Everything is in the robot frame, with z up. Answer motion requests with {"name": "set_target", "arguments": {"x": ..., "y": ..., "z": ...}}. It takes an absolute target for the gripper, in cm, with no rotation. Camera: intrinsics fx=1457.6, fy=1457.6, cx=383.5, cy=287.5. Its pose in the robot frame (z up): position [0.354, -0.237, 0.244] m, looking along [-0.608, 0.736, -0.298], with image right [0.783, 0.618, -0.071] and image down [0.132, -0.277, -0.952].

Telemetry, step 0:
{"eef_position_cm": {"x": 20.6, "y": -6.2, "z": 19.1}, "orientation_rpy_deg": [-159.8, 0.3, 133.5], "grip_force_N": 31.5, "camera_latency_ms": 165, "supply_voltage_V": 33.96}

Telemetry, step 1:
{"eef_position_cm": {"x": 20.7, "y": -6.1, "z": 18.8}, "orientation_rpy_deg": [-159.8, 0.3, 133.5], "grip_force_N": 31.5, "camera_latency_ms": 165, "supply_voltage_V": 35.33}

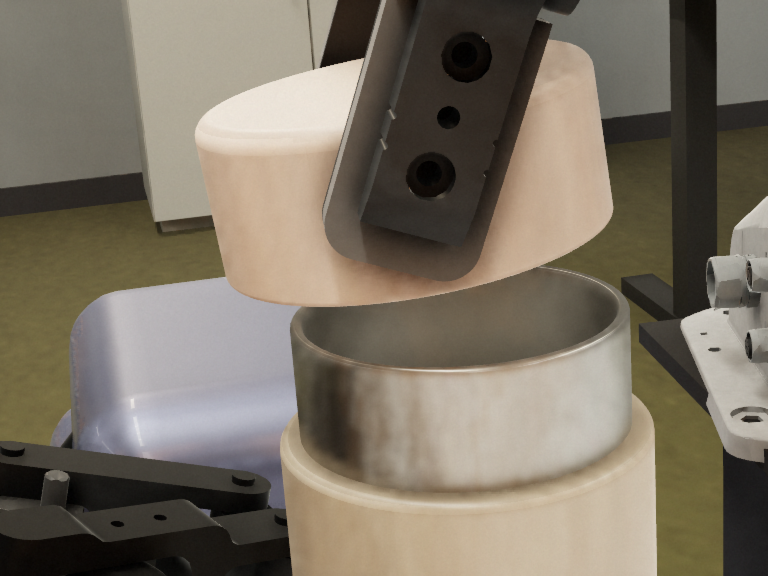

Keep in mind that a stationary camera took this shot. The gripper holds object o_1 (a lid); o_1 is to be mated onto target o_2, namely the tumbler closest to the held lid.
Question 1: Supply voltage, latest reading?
35.33 V
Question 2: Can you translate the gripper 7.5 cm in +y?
{"name": "set_target", "arguments": {"x": 20.7, "y": 1.4, "z": 18.8}}
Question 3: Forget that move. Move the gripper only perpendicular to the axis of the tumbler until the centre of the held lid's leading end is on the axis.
{"name": "set_target", "arguments": {"x": 21.1, "y": -5.7, "z": 18.8}}
